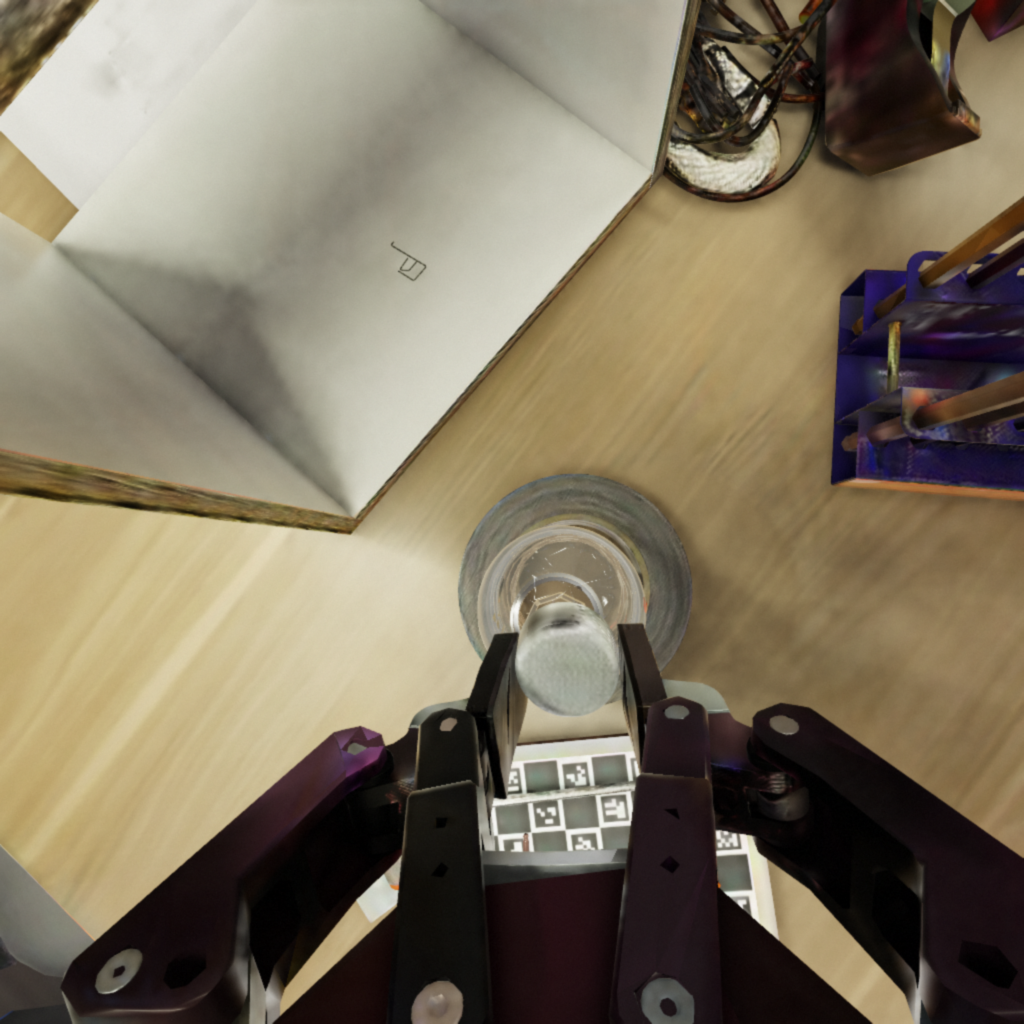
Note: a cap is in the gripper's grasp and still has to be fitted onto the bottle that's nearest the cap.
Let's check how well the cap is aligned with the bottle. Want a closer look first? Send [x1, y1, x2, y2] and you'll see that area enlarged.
[460, 510, 660, 710]
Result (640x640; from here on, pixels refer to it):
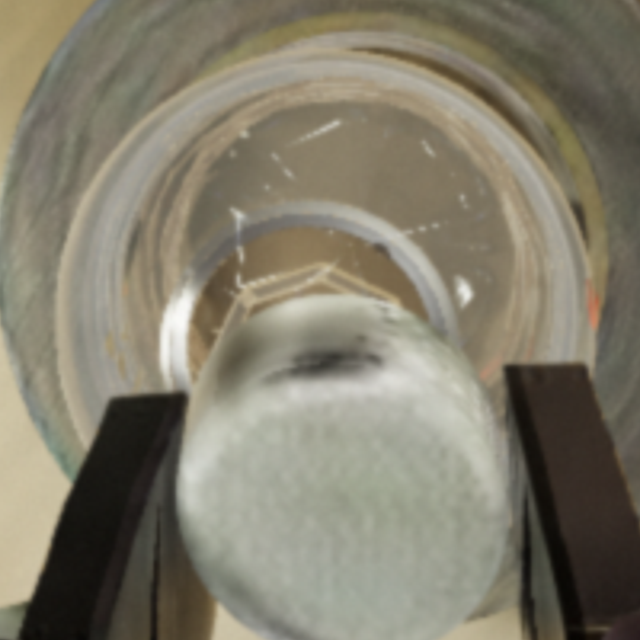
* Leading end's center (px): x=342, y=443
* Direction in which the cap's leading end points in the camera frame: [0.12, -0.27, 0.96]
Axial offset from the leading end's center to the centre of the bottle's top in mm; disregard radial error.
Can't tell exactly from nearly end-on: about 14 to 34 mm. A look from the side would help.
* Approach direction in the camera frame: [0.10, 0.08, 0.99]
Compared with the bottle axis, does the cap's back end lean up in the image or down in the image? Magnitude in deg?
Down, 20°
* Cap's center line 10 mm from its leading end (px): x=338, y=505
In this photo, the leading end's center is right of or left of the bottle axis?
Right
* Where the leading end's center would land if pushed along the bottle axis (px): x=346, y=407
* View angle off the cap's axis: 28°
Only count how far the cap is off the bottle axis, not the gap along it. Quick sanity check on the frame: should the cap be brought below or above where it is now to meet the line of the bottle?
Above
